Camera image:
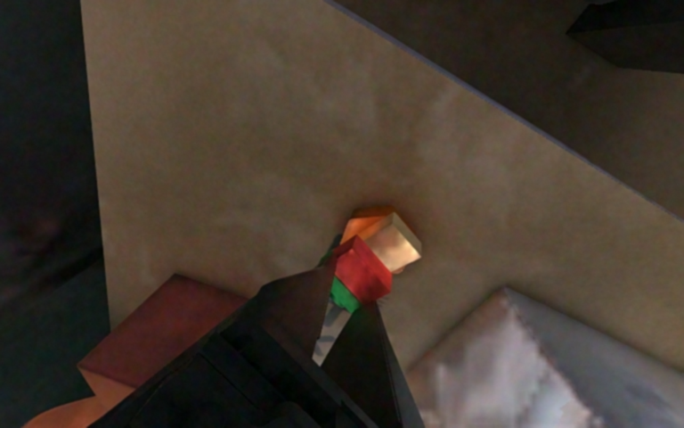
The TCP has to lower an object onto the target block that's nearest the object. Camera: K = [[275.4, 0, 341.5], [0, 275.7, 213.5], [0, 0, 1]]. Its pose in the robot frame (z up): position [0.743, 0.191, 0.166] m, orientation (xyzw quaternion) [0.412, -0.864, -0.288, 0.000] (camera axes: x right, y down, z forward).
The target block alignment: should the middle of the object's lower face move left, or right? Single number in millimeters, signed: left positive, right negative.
-7.2
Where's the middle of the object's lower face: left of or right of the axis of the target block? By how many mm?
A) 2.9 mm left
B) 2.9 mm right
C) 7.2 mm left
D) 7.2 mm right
C
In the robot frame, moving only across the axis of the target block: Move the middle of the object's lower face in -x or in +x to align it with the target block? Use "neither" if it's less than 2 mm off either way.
-x
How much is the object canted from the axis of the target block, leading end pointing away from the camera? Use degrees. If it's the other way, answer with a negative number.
6
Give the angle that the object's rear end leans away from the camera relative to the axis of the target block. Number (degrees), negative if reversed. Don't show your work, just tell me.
-6
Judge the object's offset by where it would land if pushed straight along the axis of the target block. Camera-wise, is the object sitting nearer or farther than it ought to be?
nearer
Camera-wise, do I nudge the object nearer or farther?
farther
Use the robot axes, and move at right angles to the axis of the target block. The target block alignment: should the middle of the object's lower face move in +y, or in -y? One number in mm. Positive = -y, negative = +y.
-2.1
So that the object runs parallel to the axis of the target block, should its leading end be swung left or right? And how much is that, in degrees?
right, 1°
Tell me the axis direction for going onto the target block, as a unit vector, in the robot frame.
[0.00, 0.00, -1.00]
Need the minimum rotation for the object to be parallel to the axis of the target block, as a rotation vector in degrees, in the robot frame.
[-5, -3, 0]
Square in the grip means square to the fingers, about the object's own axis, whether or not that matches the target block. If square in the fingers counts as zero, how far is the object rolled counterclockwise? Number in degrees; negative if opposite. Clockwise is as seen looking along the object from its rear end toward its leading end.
0
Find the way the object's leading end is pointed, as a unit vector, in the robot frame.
[-0.06, 0.10, -0.99]
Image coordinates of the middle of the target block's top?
(369, 261)
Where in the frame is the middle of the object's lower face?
(356, 265)
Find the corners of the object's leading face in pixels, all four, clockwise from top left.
(320, 257), (357, 233), (392, 273), (355, 294)
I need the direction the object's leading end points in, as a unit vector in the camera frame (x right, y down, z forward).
[0.21, -0.41, 0.89]
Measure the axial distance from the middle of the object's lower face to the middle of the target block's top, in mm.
16.6 mm
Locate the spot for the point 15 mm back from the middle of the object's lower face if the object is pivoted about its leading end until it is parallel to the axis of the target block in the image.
(350, 284)
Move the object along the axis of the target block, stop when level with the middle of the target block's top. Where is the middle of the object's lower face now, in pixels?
(361, 248)
